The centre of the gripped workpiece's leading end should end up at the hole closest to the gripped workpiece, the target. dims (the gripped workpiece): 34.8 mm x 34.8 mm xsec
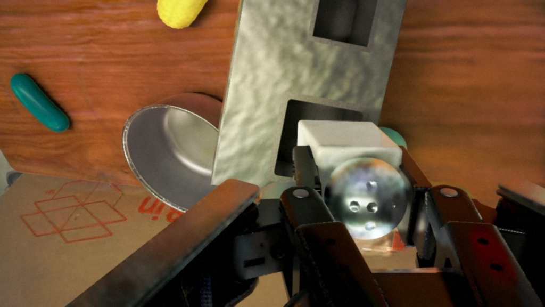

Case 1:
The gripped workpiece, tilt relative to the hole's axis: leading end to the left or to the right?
right
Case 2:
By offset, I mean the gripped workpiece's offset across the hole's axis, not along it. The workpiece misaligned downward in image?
Yes
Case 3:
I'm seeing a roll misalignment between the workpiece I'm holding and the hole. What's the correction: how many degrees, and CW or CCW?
9° CW
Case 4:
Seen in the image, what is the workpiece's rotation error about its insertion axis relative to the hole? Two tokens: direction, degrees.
anticlockwise 9
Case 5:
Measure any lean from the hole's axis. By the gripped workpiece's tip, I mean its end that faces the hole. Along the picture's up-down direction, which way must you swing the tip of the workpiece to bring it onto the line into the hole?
Upward
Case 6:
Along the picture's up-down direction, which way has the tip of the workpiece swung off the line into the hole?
Downward
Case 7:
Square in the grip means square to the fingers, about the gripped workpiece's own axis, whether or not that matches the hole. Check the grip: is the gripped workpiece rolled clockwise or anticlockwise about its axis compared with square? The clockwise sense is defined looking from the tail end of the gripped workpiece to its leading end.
clockwise
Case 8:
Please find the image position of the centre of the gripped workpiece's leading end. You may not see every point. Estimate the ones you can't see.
[333, 158]
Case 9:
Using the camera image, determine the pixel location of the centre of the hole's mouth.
[318, 143]
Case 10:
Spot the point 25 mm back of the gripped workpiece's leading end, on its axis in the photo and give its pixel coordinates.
[342, 169]
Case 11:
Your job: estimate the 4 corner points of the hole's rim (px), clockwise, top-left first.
[288, 98], [363, 112], [346, 186], [273, 174]
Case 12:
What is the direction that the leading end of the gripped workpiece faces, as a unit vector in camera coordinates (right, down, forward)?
[-0.01, -0.17, 0.98]
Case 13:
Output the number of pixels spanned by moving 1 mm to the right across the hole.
2.0
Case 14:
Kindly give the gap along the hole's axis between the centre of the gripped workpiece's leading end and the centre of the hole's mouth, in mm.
16
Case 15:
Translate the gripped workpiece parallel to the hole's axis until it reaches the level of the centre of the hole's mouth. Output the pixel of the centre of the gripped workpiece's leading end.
[326, 150]
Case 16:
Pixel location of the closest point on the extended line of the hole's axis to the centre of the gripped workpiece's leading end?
[325, 150]
